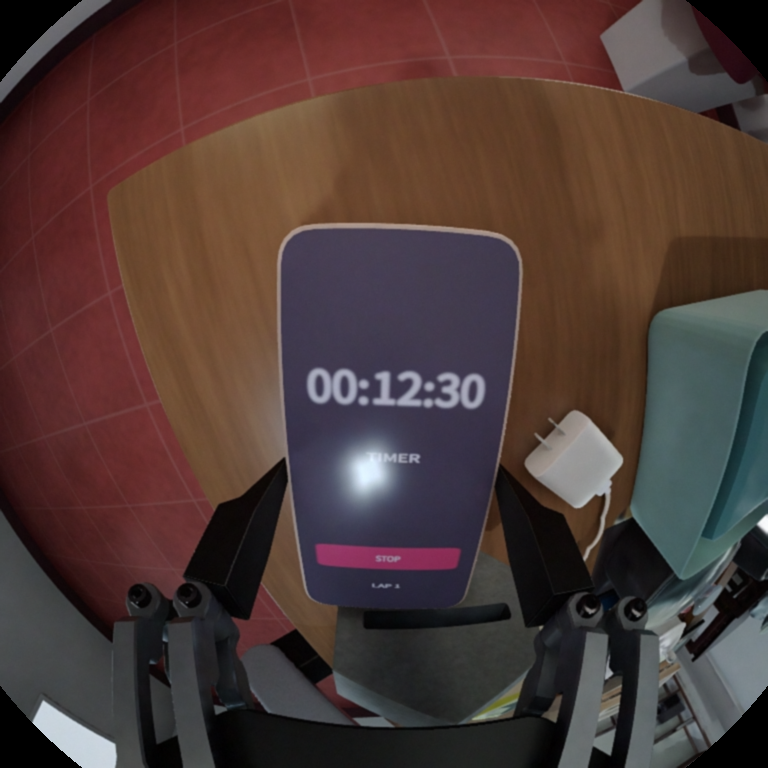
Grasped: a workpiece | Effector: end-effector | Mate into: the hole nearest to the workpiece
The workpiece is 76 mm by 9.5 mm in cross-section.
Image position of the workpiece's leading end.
(385, 603)
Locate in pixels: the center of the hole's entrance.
(439, 618)
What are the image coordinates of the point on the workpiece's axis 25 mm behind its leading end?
(387, 571)
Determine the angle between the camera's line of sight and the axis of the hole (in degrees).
32
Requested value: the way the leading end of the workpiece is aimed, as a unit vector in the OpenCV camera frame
[-0.03, 0.96, 0.28]
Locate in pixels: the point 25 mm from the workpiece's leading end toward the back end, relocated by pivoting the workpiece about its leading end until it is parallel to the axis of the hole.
(387, 573)
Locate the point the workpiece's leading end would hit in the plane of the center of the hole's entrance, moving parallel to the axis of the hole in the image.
(383, 616)
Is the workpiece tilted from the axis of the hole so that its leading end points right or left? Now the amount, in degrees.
1° right
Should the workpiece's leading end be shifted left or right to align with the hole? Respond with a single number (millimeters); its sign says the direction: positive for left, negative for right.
-28.0
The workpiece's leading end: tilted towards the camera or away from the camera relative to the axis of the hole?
Towards
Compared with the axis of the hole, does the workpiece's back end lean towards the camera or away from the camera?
Away
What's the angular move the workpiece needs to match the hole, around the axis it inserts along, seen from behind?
3 degrees counterclockwise
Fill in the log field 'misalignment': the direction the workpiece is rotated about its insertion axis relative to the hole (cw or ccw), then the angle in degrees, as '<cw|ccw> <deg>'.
cw 3
